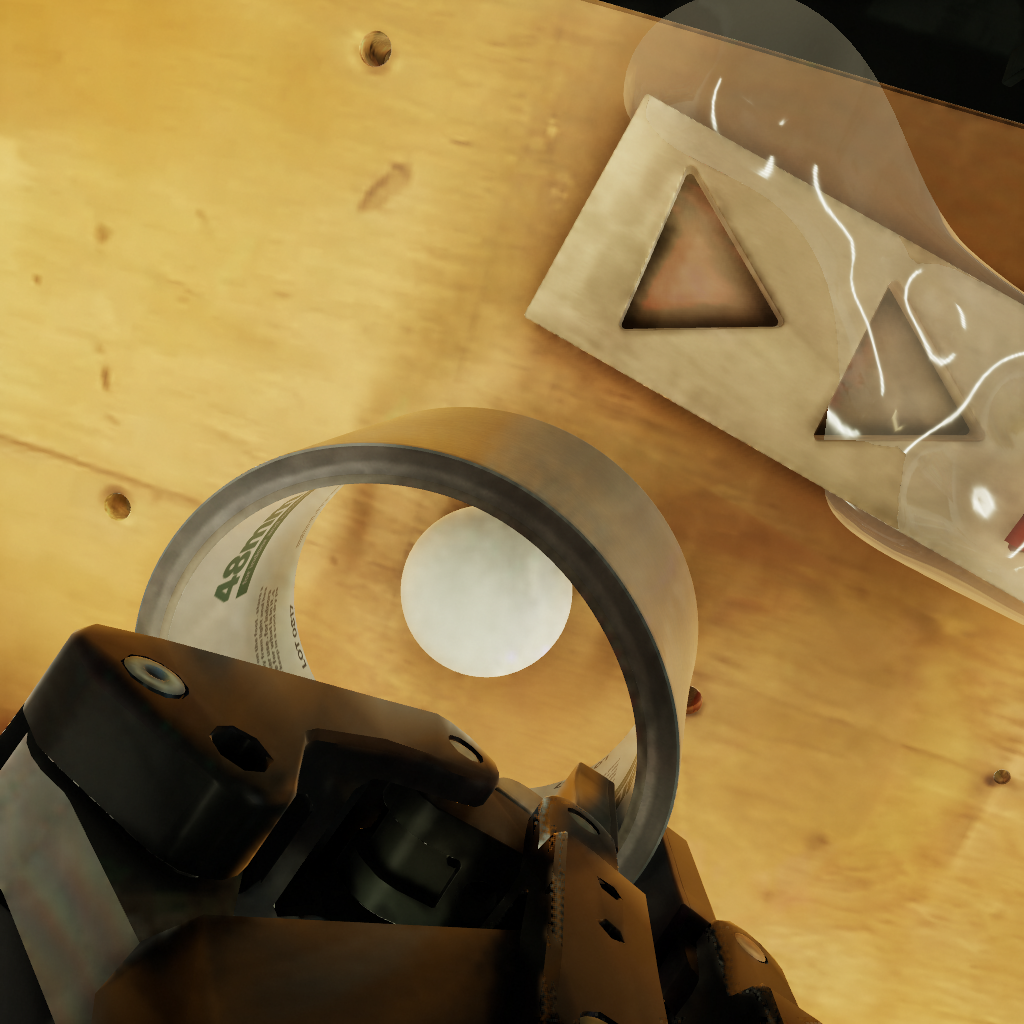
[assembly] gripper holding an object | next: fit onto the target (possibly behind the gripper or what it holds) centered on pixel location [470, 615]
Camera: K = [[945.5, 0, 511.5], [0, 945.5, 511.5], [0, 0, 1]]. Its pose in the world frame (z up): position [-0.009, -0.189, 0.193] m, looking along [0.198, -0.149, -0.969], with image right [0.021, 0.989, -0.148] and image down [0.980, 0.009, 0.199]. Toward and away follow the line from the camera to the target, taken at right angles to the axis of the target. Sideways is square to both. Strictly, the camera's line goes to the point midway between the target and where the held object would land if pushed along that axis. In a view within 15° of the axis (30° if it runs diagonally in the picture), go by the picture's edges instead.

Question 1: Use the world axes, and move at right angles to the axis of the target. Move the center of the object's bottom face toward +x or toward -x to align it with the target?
+x

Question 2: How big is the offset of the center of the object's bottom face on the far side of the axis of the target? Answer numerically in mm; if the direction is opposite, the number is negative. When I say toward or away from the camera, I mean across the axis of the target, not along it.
-2

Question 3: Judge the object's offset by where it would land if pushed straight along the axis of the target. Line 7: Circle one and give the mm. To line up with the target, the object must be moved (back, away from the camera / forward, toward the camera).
Back, away from the camera, 2 mm

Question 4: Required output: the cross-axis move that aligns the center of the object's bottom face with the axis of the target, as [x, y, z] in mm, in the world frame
[1.6, -1.2, 0.0]

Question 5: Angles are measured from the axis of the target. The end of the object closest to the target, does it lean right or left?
It leans right.

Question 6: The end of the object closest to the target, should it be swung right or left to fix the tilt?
It should be swung left.

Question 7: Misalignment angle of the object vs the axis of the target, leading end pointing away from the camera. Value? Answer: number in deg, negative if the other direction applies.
-4.0

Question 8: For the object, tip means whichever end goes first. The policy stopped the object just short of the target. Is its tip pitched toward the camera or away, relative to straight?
Its tip is pitched toward the camera.
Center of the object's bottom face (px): [470, 617]
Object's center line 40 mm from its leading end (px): [401, 694]
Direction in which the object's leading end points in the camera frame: [0.25, -0.21, 0.94]
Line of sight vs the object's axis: 25.3°
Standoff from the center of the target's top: 6 mm
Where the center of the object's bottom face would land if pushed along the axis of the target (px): [476, 609]
